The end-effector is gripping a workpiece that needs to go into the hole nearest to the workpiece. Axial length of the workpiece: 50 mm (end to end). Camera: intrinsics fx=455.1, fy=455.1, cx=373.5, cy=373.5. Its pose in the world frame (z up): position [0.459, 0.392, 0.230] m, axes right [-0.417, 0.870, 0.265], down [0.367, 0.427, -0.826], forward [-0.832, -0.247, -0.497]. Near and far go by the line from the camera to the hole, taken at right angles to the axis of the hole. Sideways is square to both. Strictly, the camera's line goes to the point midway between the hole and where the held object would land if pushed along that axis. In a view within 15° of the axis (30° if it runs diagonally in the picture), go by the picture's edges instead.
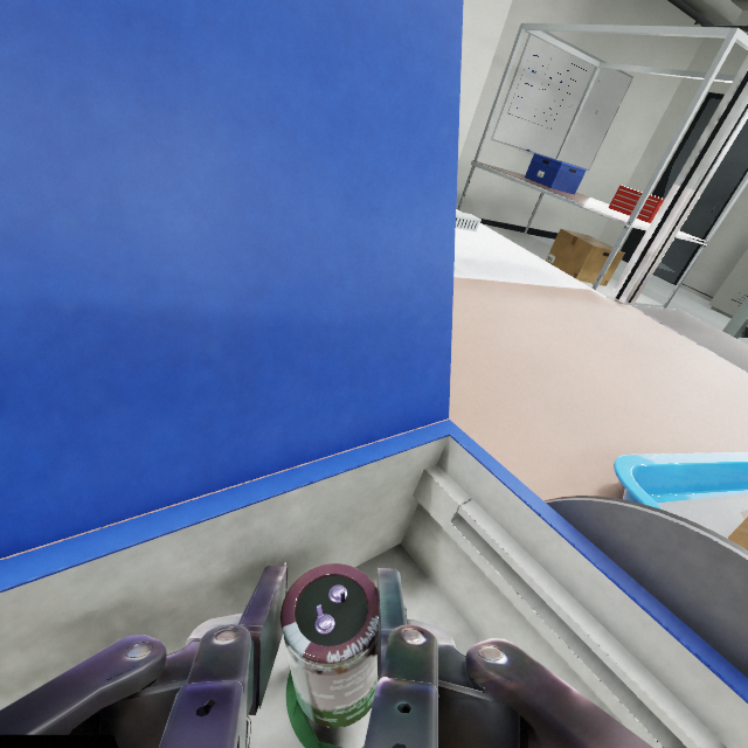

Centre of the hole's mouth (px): (346, 692)
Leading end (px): (338, 678)
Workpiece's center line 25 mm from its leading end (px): (334, 643)
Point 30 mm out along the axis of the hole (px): (367, 648)
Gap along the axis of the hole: 6.2 mm
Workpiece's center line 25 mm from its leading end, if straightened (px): (355, 641)
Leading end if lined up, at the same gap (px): (350, 684)
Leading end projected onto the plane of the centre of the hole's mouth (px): (334, 687)
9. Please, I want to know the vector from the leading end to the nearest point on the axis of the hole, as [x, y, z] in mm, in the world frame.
[-0.9, 4.6, 0.0]
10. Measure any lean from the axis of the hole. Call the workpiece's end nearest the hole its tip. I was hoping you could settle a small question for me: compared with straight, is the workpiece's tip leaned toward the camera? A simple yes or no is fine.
No
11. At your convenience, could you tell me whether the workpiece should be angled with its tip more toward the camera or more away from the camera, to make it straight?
Toward
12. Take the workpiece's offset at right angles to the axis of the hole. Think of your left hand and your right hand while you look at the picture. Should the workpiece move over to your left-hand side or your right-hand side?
It should move over to the right-hand side.
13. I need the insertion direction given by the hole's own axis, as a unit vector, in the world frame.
[0.00, 0.00, -1.00]
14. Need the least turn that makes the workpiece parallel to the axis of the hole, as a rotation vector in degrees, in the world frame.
[-13, -9, 0]
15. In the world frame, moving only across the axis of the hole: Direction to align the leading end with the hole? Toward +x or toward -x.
-x
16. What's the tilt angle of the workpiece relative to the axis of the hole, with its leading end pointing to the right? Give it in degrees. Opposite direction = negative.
13
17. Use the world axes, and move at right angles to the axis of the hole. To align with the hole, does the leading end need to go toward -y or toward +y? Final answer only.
+y
